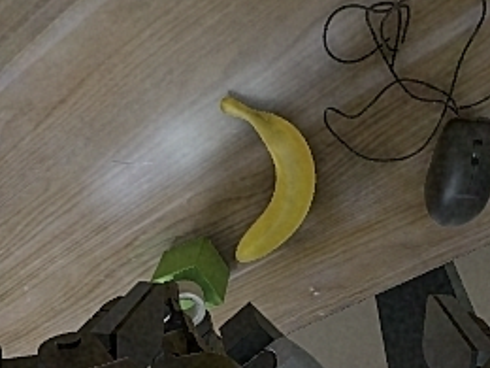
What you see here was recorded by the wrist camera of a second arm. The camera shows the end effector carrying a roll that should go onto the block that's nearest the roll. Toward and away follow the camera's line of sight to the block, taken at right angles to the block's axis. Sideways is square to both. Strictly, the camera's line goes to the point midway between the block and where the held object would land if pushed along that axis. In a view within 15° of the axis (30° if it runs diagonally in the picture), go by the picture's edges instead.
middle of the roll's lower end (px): [182, 297]
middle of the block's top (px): [186, 293]
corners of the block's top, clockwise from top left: [148, 282], [195, 265], [223, 304], [178, 319]
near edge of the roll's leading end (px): [187, 280]
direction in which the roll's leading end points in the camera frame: [-0.27, -0.36, 0.89]
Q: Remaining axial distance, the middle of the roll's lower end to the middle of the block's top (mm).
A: Can't tell exactly at this size: about 0 to 37 mm. A closer look would help.
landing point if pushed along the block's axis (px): [185, 289]
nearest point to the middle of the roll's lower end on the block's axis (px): [184, 302]
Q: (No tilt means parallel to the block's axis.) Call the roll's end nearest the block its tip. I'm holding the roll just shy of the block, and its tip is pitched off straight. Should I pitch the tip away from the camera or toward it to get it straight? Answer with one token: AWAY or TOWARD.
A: TOWARD
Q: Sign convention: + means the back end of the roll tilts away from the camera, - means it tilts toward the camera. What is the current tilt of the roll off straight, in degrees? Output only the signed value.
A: -15
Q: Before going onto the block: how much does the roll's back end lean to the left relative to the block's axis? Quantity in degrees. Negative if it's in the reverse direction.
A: -13
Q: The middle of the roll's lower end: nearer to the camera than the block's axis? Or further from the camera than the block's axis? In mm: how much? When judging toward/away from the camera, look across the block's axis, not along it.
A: Hard to tell from this view: probably between 10.0 mm nearer and 1.0 mm further. A closer look or another angle would help.
